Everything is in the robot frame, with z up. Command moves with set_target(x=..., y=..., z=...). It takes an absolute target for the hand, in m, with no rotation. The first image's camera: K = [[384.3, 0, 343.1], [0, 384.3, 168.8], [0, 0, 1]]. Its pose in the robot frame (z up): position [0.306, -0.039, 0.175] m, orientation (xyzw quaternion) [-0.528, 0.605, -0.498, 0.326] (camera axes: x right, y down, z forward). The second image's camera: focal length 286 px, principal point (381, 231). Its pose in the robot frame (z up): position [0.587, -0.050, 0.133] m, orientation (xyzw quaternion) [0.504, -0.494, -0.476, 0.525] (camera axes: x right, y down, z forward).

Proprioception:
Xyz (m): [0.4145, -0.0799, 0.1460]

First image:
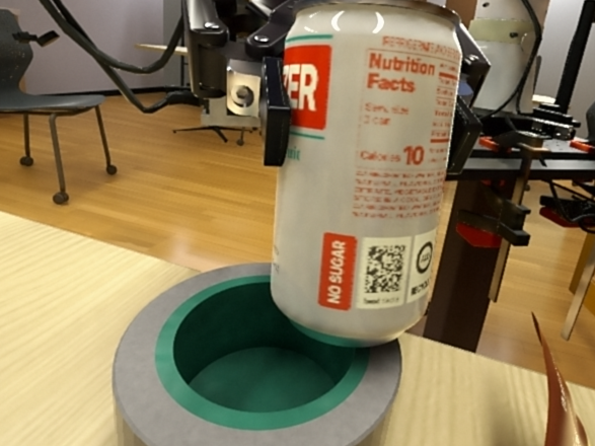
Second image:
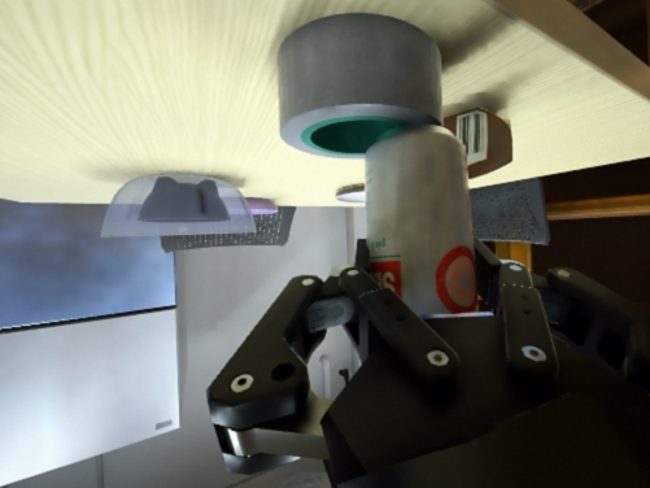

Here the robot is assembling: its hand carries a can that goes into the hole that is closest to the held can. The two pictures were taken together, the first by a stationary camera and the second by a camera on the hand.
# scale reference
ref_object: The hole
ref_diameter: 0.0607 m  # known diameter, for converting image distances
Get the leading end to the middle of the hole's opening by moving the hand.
set_target(x=0.4092, y=-0.0509, z=0.1417)
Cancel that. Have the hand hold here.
set_target(x=0.4145, y=-0.0799, z=0.1460)
